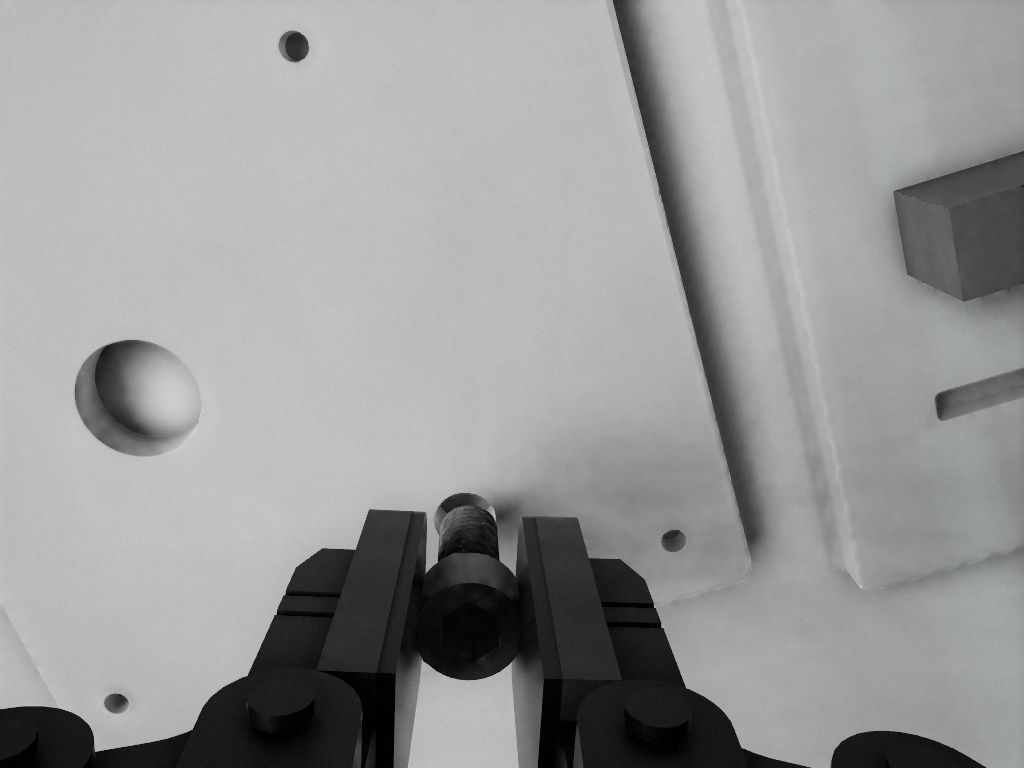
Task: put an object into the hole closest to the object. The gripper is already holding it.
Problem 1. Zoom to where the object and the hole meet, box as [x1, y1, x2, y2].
[370, 400, 600, 630]
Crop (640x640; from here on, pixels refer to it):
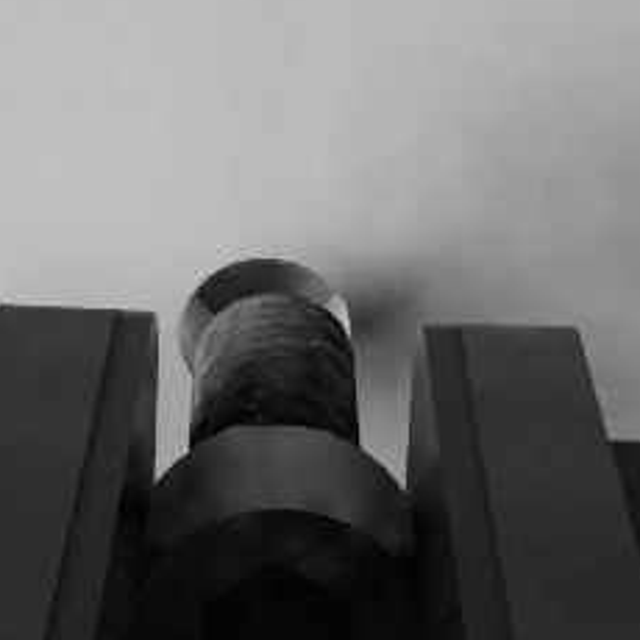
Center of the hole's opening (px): (265, 336)
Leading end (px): (274, 360)
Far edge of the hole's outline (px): (265, 411)
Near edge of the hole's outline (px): (265, 259)
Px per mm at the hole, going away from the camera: 16.9
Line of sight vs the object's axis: 24°
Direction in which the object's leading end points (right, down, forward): [-0.05, -0.27, 0.96]
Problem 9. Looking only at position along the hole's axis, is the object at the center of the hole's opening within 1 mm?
No
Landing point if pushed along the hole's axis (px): (273, 310)
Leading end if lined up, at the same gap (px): (265, 388)
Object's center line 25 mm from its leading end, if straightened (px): (275, 634)
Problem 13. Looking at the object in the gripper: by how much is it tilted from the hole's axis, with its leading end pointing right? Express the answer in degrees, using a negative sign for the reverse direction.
0
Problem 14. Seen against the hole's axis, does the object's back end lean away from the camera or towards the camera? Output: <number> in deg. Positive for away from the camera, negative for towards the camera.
-3
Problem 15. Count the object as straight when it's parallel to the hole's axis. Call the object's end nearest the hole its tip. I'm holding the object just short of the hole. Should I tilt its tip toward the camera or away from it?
Toward the camera.
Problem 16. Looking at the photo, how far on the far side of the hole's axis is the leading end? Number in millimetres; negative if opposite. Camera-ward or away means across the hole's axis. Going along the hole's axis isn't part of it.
-1.5
